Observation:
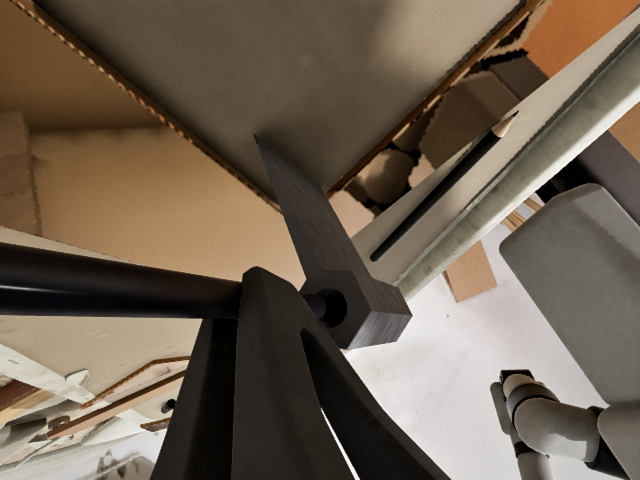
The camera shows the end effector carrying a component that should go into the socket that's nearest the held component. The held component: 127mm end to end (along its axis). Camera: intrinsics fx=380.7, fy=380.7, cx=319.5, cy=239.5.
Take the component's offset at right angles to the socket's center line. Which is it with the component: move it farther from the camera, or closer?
Move it closer to the camera, 2.9 mm.
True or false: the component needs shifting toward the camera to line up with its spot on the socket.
True
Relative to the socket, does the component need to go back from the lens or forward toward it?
Forward toward the lens, 2.9 mm.
